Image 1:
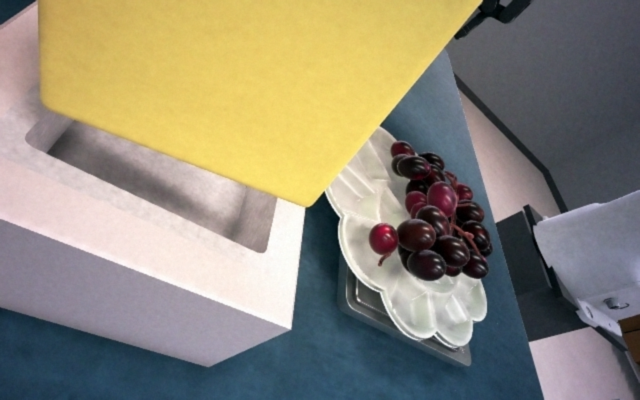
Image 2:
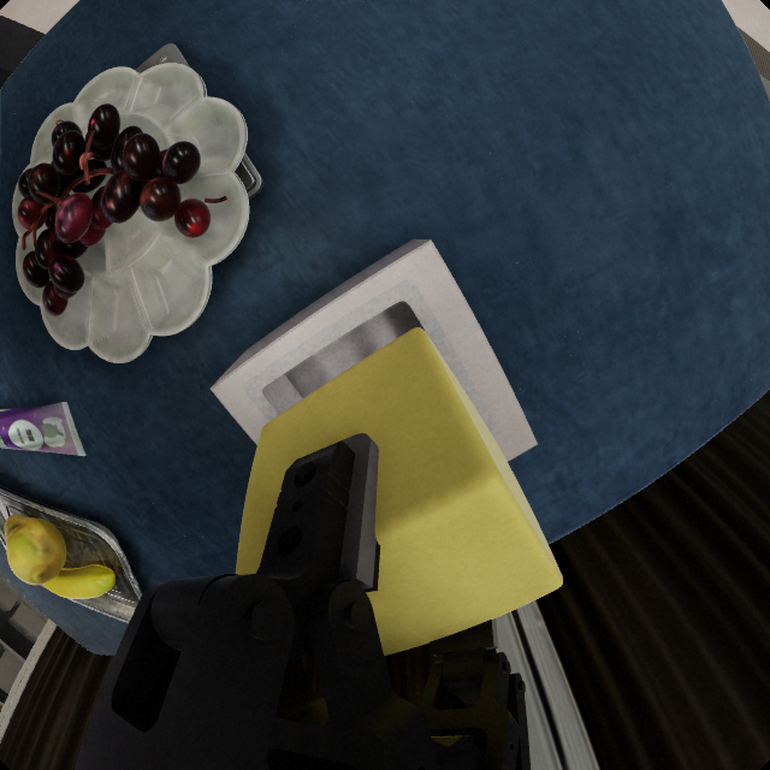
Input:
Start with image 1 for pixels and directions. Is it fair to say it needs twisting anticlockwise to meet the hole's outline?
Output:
No

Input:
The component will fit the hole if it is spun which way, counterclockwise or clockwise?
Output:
clockwise

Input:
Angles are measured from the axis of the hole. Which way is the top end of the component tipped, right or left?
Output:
It's tipped left.

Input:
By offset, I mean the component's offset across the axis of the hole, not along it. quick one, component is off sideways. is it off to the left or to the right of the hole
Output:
to the left

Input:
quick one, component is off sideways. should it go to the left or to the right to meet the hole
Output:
to the right

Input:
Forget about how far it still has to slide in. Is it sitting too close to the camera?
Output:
Yes

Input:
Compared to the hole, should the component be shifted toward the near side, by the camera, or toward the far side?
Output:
Toward the far side, 3.4 mm.

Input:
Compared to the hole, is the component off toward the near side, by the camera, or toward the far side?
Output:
Toward the near side, 3.4 mm.
